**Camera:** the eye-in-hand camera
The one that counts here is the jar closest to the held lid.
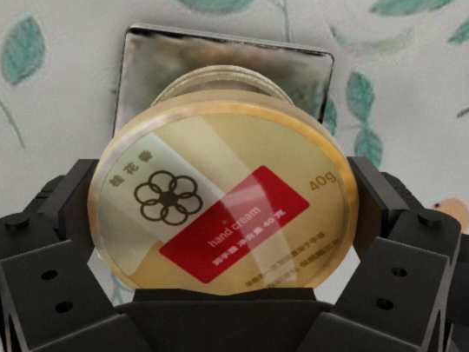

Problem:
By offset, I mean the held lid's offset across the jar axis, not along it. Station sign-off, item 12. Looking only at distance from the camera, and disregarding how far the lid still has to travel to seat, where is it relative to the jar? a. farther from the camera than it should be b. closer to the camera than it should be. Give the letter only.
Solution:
b
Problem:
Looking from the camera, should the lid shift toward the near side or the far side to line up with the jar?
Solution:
Far side
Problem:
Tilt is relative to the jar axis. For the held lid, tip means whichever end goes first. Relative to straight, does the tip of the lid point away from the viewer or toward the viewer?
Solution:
toward
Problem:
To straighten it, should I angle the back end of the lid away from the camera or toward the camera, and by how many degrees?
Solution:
Toward the camera, 15 degrees
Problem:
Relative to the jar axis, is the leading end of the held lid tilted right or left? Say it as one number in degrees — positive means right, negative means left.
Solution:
1
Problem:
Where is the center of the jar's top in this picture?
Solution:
(223, 157)
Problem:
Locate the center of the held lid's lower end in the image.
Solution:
(223, 205)
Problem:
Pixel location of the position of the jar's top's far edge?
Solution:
(226, 236)
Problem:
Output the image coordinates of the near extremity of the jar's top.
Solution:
(220, 73)
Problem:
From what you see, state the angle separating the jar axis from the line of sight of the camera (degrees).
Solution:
20 degrees
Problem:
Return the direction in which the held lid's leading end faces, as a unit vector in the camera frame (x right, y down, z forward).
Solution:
[0.00, -0.41, 0.91]
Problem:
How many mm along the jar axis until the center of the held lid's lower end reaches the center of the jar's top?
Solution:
63.7 mm
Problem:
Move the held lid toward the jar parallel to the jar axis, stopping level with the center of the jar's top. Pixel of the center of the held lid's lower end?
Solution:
(221, 136)
